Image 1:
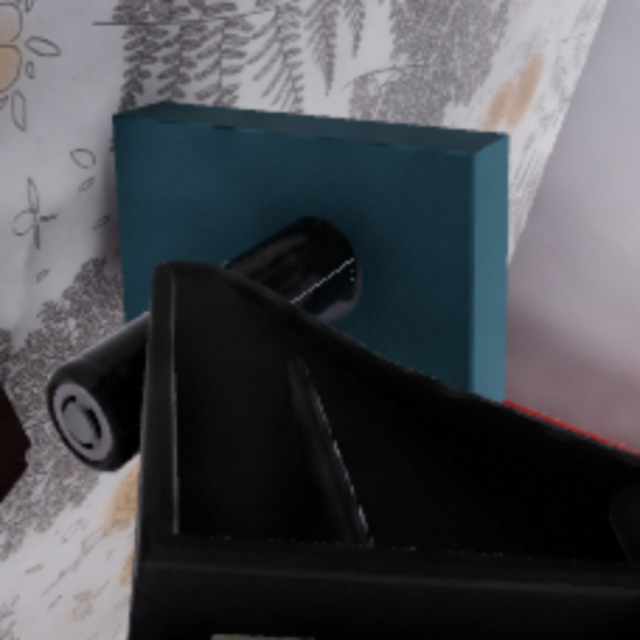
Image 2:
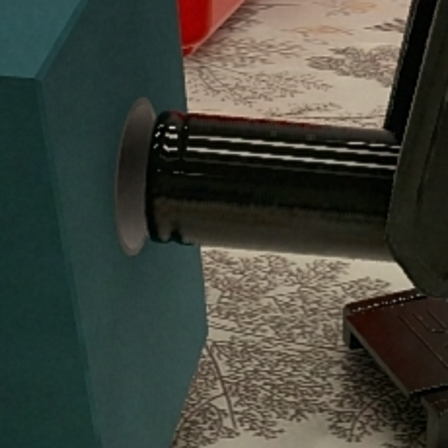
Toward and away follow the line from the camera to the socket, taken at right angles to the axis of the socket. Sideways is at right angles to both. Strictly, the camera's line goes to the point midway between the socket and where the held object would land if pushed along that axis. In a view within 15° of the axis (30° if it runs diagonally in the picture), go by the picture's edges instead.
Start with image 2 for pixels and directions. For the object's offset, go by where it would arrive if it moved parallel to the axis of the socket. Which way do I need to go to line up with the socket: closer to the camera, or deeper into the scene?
Deeper into the scene.
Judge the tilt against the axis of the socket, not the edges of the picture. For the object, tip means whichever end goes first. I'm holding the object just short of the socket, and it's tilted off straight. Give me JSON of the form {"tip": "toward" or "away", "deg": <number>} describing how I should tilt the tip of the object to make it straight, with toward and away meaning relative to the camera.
{"tip": "away", "deg": 9}
